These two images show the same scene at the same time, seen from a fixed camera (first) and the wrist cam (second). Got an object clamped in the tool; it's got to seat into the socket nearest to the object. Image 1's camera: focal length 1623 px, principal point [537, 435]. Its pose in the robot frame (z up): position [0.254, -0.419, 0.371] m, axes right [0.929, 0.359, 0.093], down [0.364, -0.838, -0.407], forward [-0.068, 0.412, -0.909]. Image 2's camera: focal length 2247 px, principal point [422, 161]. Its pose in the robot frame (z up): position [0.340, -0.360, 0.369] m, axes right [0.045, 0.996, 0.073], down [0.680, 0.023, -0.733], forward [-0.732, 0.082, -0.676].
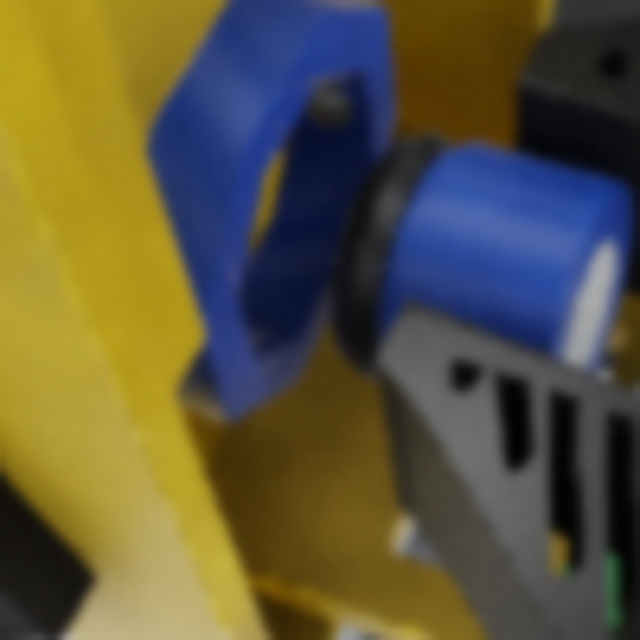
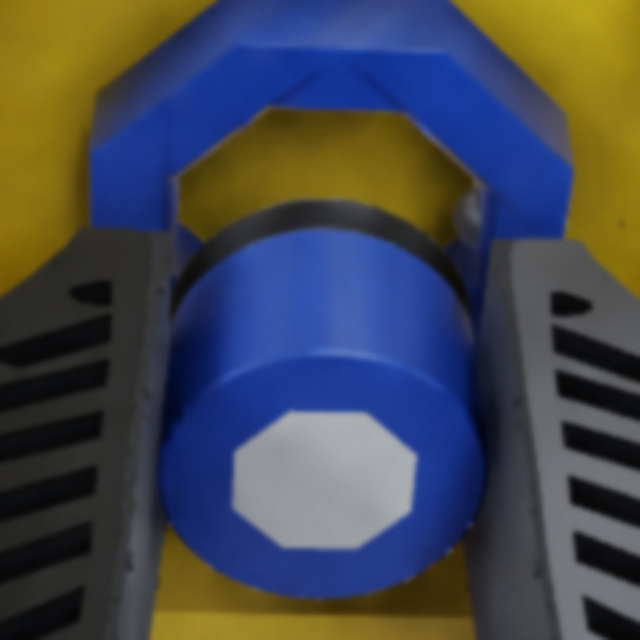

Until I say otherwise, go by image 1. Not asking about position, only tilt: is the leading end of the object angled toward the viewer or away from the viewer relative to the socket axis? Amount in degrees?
4° away
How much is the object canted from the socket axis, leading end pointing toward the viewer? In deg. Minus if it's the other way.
-4
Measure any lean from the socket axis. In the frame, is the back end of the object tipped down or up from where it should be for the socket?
up
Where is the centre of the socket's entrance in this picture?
[309, 216]
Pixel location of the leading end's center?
[378, 248]
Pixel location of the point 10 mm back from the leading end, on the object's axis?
[485, 280]
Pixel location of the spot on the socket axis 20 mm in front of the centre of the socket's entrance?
[524, 289]
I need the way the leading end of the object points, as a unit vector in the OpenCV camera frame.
[-0.93, -0.30, 0.22]
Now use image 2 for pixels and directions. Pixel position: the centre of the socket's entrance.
[326, 242]
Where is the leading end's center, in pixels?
[319, 304]
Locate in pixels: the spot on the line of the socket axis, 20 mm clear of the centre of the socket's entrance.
[331, 428]
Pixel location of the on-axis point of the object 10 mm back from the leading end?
[321, 390]
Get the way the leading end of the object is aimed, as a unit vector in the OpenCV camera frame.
[-0.05, -0.55, 0.83]
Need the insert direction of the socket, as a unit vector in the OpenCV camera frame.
[-0.05, -0.61, 0.79]
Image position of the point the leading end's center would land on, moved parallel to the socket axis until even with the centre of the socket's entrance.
[318, 245]
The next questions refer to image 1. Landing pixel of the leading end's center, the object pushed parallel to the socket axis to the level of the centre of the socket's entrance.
[306, 224]
